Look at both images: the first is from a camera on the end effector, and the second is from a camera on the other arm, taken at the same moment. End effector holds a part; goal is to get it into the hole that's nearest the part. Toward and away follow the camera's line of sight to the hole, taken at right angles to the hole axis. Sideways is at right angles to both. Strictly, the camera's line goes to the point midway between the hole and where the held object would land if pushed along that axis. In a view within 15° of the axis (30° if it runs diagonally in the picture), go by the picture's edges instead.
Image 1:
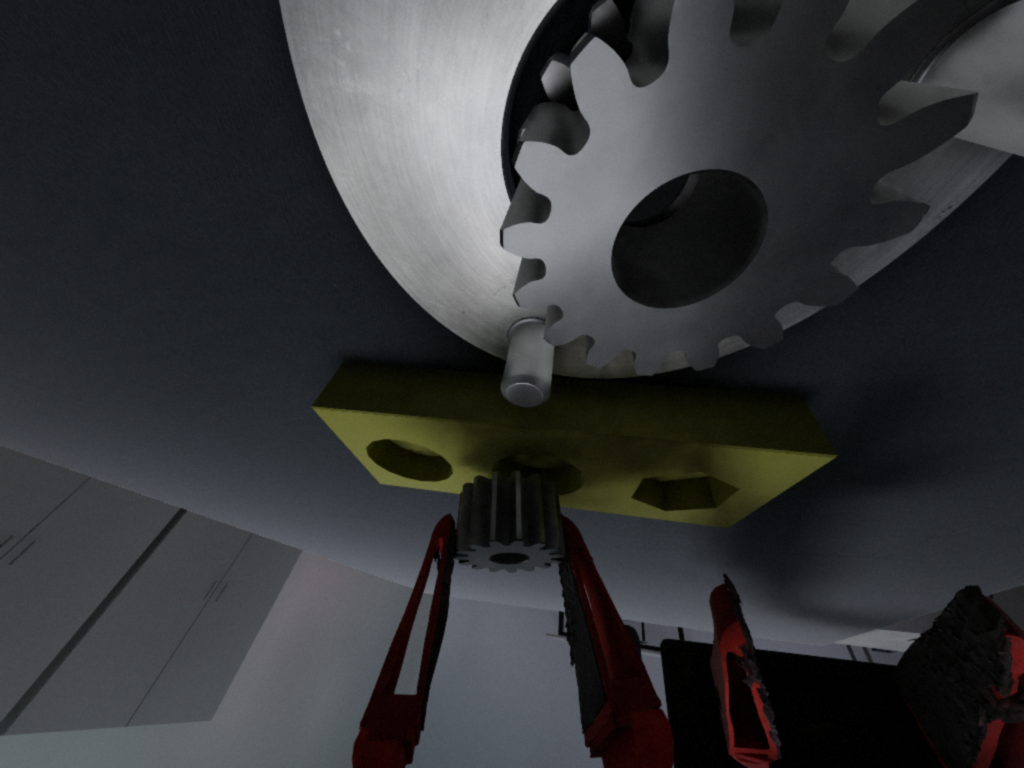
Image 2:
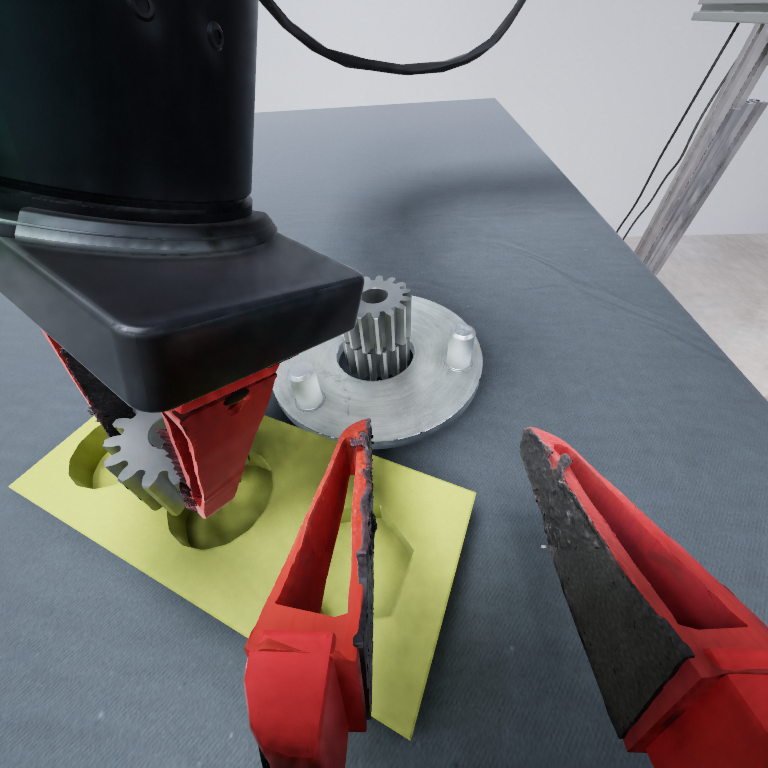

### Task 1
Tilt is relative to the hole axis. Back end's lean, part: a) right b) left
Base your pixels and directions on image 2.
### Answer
a
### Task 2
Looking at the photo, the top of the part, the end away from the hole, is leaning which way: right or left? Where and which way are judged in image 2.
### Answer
right
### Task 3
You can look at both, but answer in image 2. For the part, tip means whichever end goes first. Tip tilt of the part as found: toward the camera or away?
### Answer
As found, the tip is tilted 8° away from the camera.
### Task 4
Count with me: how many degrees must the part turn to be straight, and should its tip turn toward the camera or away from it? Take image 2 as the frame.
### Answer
8 degrees, toward the camera.
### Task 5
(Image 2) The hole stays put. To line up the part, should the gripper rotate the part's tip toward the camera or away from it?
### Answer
Rotate the tip 8° toward the camera.
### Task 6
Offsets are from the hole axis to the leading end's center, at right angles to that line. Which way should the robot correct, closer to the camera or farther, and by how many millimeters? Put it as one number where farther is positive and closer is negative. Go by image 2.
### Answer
-12.1 mm
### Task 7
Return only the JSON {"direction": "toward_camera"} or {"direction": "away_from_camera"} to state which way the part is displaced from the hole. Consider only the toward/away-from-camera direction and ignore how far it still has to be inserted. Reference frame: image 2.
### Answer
{"direction": "away_from_camera"}
